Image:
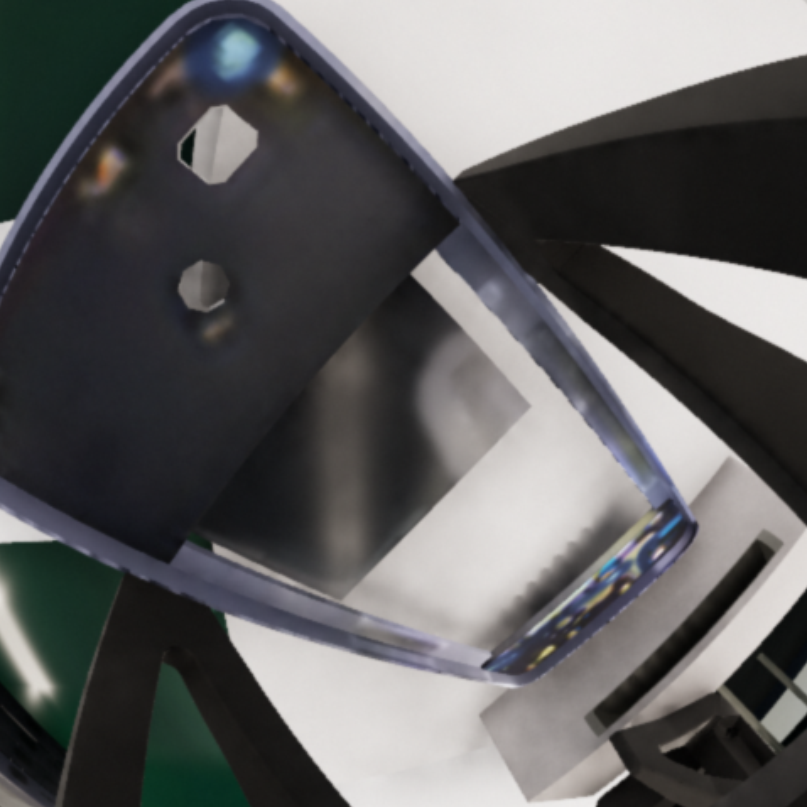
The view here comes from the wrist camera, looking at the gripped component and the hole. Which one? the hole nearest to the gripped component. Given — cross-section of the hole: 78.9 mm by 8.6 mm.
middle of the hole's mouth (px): (685, 637)
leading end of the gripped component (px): (608, 610)
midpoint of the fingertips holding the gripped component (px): (284, 414)
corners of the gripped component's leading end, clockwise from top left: (525, 667), (681, 529), (694, 543), (534, 683)
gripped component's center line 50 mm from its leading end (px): (531, 565)
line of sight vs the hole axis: 20°
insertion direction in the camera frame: [0.64, 0.50, 0.58]
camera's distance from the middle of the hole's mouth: 16.2 cm
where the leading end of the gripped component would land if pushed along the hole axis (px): (626, 621)
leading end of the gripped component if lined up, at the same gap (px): (671, 627)

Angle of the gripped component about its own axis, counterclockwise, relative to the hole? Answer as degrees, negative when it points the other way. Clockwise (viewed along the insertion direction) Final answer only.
-5

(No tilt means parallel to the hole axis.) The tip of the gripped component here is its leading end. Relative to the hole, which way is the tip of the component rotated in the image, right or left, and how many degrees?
Left, 3 degrees

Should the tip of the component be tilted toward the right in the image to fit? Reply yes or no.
yes

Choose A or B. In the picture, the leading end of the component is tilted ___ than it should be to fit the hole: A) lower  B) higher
B

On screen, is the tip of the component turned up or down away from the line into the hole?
up

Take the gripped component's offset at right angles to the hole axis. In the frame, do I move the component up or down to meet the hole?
down

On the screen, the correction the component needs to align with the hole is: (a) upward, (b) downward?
(b) downward
